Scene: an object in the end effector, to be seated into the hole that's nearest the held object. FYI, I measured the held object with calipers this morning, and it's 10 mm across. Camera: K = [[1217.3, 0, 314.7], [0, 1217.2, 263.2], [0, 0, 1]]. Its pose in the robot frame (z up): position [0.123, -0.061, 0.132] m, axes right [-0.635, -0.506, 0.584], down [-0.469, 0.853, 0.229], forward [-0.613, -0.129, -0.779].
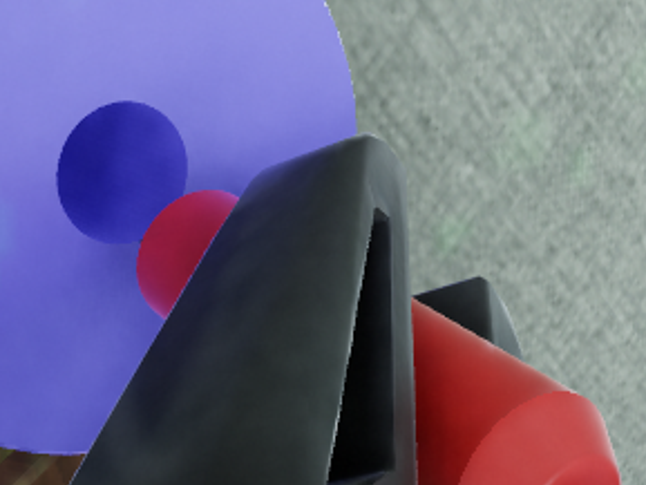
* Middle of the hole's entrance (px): (124, 173)
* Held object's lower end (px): (199, 256)
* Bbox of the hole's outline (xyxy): [56, 101, 187, 244]
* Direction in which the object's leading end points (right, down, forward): [-0.54, -0.32, 0.78]
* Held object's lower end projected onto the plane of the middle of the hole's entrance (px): (141, 231)
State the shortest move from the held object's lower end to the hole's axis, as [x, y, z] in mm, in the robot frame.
[3.9, -2.8, 0.0]
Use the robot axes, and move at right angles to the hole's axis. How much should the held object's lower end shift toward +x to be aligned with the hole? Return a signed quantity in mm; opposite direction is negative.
3.9
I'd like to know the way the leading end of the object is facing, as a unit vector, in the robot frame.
[0.01, -0.11, -0.99]
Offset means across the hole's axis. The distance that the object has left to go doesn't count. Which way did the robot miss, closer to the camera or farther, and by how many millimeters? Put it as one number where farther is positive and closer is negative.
+3.3 mm
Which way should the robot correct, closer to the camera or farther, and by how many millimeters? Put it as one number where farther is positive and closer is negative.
-3.3 mm
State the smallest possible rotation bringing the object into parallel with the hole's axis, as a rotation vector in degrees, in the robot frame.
[6, 1, 0]
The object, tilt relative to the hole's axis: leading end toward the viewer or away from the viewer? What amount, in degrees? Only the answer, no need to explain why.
0 degrees
